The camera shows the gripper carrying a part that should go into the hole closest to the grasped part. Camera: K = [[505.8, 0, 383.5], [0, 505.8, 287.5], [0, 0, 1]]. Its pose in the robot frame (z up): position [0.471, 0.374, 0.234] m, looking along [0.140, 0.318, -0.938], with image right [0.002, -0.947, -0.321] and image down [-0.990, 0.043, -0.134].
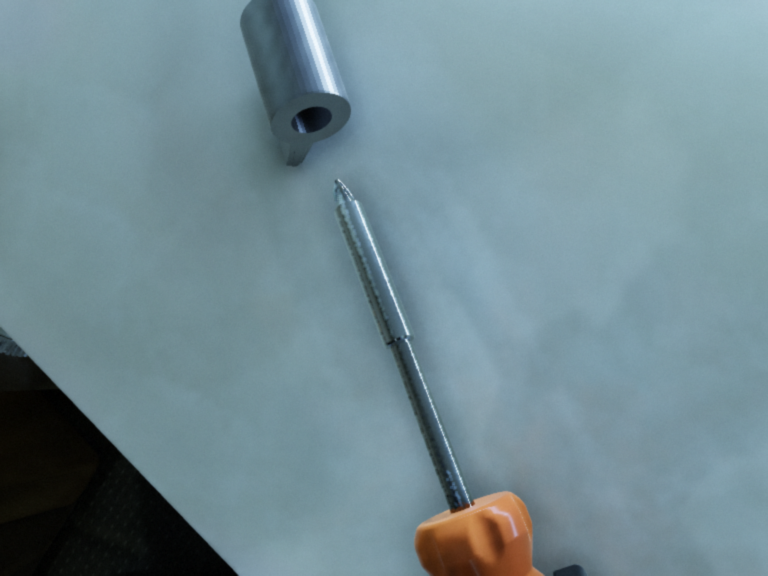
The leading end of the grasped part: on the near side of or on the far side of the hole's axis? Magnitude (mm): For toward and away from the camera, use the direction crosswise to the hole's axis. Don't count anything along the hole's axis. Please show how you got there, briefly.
Leading end at (336, 180), hole at (311, 120)
Gap along the axis ≈ 23.8 mm
Pushed straight in, it lands at (316, 117)
Its miss has a component of 0.8 px to the near side
Scale that way ≈ 1.75 px/mm
Offset = 0.8 / 1.75 = 0.5 mm
Final answer: 0.5 mm to the near side
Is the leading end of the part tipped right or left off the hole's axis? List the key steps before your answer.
Leading end at (336, 180)
50 mm back along its center line: (390, 318)
If it were straight, that would be at (384, 325)
The difference has a component of 7.8 px right
At about 3.4 px/mm, that's 7.8 / 3.4 = 2.3 mm
Its back end leans asin(2.3 / 50) = 3° that way, so its leading end points left
Final answer: Left
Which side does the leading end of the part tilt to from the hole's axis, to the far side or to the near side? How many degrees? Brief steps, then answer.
Leading end at (336, 180)
50 mm back along its center line: (390, 318)
If it were straight, that would be at (384, 325)
The difference has a component of 3.4 px to the near side
At about 0.59 px/mm, that's 3.4 / 0.59 = 5.8 mm
Its back end leans asin(5.8 / 50) = 7° that way, so its leading end points to the far side
Final answer: 7° to the far side
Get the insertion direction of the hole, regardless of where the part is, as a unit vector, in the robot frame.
[0.95, 0.33, 0.00]
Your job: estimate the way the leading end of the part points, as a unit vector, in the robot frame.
[0.91, 0.40, -0.10]
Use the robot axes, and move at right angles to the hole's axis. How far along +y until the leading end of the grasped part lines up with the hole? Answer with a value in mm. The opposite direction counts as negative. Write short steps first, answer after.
Move right ≈ -1.7 mm, along [0.31, -0.90, -0.29]
Move to the far side ≈ 0.5 mm, along [-0.09, 0.27, -0.96]
y: -1.7 × -0.9 + 0.5 × 0.27 = 1.7 mm
Final answer: 1.7
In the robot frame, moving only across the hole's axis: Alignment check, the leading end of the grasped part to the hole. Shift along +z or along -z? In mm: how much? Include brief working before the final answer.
Move right ≈ -1.7 mm, along [0.31, -0.90, -0.29]
Move to the far side ≈ 0.5 mm, along [-0.09, 0.27, -0.96]
z: -1.7 × -0.29 + 0.5 × -0.96 = 0.0 mm
Final answer: 0.0 mm
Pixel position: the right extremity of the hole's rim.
(331, 113)
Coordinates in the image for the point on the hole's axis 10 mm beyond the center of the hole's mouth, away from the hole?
(320, 145)
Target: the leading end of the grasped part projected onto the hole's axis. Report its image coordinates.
(331, 182)
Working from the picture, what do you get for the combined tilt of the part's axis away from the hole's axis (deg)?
7
